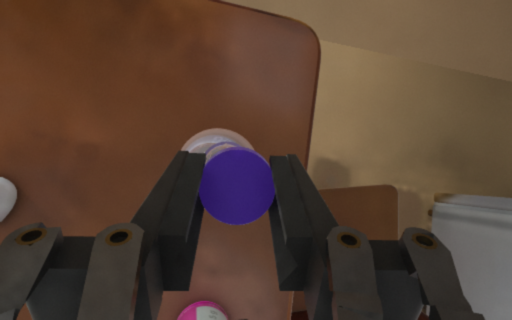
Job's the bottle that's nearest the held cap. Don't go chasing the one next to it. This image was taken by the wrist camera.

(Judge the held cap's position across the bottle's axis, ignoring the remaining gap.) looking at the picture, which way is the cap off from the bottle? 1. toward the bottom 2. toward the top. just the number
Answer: 1
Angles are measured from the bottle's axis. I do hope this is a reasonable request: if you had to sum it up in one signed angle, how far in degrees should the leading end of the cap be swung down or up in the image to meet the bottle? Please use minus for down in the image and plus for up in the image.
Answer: -9°
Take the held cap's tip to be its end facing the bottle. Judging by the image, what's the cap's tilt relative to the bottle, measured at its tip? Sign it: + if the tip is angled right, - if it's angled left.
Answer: 8°
